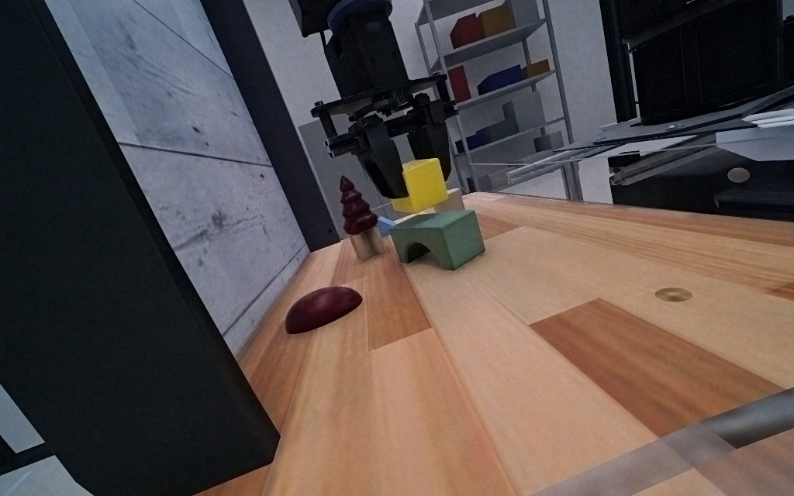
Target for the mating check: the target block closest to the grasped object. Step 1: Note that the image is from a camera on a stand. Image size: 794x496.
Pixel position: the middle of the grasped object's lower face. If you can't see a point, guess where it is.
(420, 205)
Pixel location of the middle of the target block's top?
(427, 219)
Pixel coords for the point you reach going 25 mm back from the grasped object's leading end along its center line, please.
(411, 170)
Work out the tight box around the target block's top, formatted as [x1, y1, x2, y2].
[387, 208, 475, 228]
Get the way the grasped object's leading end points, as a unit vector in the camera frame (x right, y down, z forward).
[0.28, 0.89, 0.37]
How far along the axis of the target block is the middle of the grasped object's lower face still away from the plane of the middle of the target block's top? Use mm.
9 mm
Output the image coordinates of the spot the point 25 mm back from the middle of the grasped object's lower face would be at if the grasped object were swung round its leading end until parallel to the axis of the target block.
(409, 170)
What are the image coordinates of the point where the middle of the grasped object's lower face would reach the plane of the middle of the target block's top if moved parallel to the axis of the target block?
(424, 216)
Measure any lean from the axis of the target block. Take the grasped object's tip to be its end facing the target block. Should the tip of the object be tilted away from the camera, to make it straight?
No
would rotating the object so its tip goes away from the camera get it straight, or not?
no
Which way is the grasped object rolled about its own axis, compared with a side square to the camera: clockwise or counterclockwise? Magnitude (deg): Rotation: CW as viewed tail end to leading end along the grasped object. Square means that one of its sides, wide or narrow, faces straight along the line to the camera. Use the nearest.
Counterclockwise, 31.0°
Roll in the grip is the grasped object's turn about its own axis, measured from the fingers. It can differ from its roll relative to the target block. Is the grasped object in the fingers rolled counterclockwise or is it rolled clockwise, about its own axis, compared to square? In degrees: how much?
Clockwise, 2.2°
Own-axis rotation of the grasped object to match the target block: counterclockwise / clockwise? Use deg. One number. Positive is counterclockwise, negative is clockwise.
4.9
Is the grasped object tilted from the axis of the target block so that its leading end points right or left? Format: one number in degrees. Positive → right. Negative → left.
-3.0
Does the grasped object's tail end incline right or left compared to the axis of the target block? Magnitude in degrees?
Right, 3.0°
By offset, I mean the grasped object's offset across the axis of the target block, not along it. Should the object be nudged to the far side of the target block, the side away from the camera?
No
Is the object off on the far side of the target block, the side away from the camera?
Yes
